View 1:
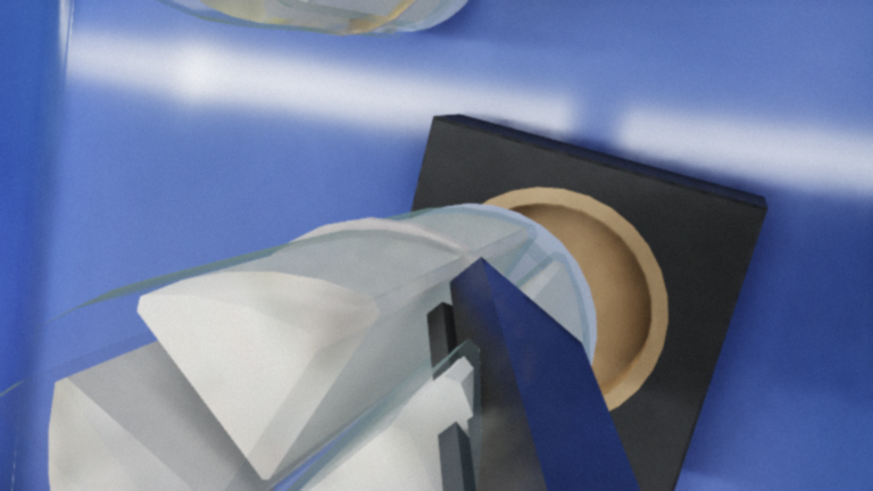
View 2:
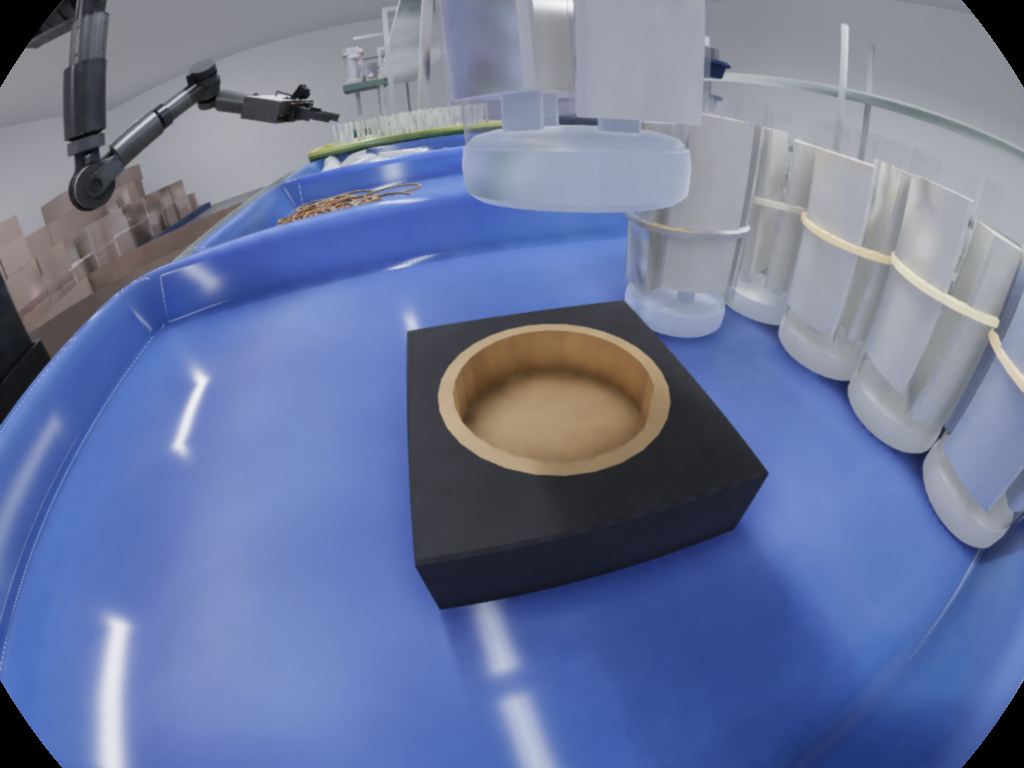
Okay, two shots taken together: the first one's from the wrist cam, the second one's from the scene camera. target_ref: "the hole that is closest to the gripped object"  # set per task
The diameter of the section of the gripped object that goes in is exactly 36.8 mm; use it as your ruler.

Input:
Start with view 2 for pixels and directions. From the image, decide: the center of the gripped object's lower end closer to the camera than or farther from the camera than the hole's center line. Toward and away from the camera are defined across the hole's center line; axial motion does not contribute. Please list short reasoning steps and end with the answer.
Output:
View 2: leading end at (577, 188), hole at (554, 383)
View 1: leading end at (478, 321), hole at (543, 308)
Let g be the gap along the axis, d the offset away from view 2's camera, and s the offset to the right in view 2
s ≈ 3.4 mm
In view 2 it looks 32.2 mm out along the axis: 0.78 g + 0.63 d - 0.02 s = 32.2
In view 1 it looks -6.1 mm across the axis (right is positive): -1.0 d - 0.09 s = -6.1
Solving: g = 36.7 mm, d = 5.8 mm
=> farther
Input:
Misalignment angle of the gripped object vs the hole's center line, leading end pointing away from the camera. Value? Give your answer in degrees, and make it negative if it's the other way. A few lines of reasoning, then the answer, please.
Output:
If it were straight, the gripped object would be seen about 79° from end-on
It's seen about 79° from end-on
Its tail end leans 79 - 79 = 0°
=> 0
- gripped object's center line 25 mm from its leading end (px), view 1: (424, 367)
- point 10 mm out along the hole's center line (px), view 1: (532, 320)
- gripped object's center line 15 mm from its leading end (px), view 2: (575, 99)
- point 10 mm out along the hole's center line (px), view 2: (555, 340)
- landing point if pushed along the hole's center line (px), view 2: (571, 366)
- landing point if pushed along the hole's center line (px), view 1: (528, 276)
